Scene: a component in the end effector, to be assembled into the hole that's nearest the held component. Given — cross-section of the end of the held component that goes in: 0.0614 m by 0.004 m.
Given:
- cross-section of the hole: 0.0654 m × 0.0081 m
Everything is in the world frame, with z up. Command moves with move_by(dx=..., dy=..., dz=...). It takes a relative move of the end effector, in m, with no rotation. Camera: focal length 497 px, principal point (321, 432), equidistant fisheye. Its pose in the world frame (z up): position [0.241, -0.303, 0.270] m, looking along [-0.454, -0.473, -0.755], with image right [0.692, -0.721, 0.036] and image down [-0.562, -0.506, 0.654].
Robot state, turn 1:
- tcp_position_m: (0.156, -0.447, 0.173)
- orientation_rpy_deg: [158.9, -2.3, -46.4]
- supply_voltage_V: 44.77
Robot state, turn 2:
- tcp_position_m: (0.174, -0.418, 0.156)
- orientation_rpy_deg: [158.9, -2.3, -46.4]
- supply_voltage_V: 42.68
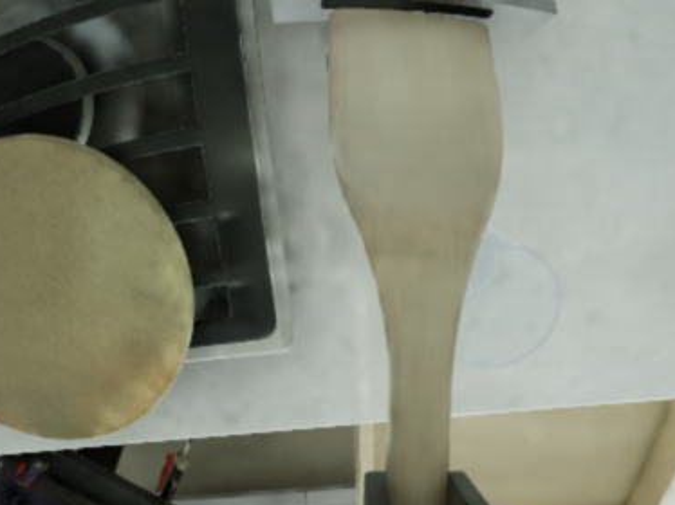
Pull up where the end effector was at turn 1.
(0.156, -0.447, 0.173)
